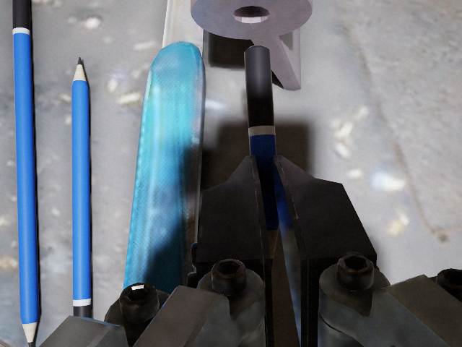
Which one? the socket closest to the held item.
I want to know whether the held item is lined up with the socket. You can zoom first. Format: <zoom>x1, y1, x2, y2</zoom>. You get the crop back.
<zoom>140, 0, 360, 220</zoom>
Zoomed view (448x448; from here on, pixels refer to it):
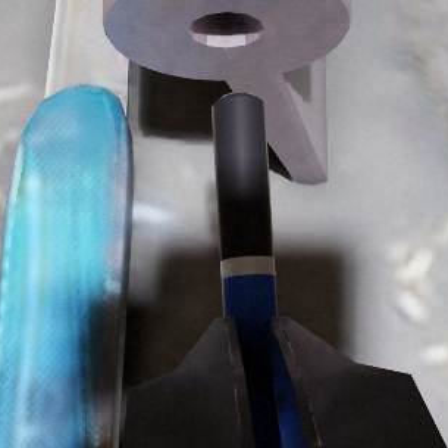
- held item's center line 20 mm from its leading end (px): (245, 235)
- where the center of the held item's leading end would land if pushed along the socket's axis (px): (236, 24)
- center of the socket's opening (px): (226, 30)
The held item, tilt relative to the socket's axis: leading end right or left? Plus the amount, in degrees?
3.1 deg left
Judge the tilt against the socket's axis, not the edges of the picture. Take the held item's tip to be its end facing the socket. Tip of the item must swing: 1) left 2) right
2
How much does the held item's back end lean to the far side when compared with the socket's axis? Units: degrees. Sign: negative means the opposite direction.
4.3
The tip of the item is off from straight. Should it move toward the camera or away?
away
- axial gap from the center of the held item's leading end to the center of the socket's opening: 10.5 mm
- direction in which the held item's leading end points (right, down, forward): [-0.06, -1.00, 0.05]
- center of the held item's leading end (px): (237, 95)
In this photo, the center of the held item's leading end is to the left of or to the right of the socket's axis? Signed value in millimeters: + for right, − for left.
1.5
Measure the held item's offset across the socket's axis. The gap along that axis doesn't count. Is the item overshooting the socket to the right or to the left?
right
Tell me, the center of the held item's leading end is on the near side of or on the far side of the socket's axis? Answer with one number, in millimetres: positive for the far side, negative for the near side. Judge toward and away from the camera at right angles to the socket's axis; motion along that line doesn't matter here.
-1.6
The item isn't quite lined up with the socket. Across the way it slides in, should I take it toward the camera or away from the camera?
away
